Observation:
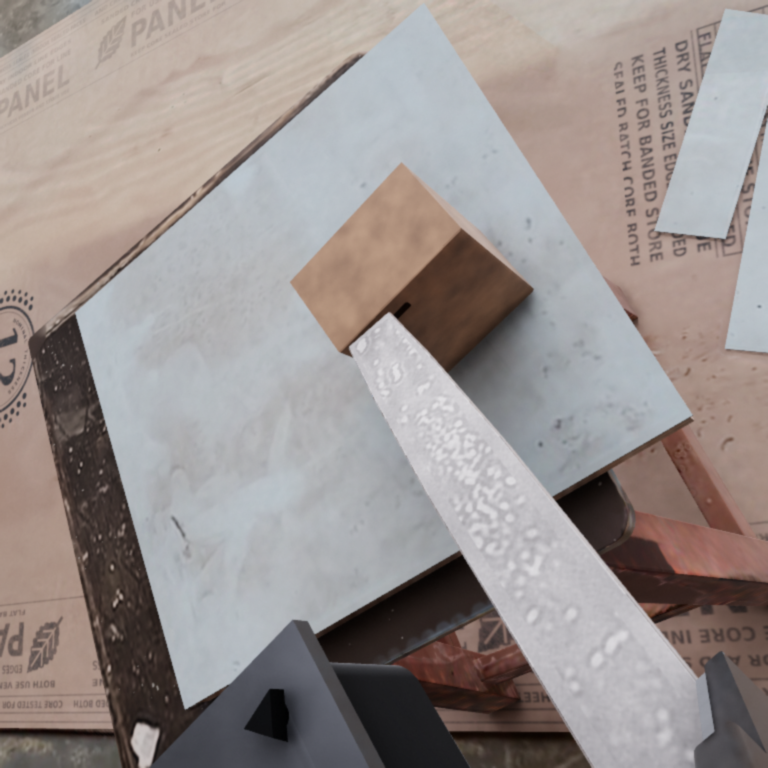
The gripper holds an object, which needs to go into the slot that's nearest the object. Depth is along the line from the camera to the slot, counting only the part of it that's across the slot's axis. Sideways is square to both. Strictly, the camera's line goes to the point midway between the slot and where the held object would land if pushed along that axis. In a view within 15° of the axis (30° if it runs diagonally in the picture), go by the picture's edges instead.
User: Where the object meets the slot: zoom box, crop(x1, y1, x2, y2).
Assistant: crop(260, 270, 490, 500)
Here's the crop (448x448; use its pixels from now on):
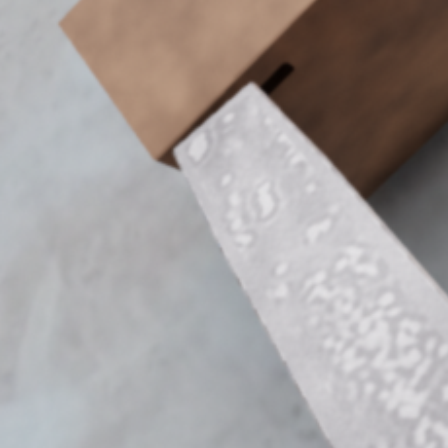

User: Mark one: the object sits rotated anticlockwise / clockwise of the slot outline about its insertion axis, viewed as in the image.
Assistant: clockwise

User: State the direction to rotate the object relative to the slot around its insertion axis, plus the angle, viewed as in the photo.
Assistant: counterclockwise, 9°

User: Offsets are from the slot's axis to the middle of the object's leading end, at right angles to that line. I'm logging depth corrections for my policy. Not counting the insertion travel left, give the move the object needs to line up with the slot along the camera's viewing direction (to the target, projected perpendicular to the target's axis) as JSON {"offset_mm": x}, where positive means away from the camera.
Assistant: {"offset_mm": 10.5}

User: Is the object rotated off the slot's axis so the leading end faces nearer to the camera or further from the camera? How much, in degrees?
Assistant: 21° further
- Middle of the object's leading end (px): (215, 121)
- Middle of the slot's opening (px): (248, 107)
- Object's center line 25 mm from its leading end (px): (267, 193)
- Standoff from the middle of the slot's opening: 4.7 mm
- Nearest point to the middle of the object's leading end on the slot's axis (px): (261, 124)
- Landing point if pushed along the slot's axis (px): (202, 103)
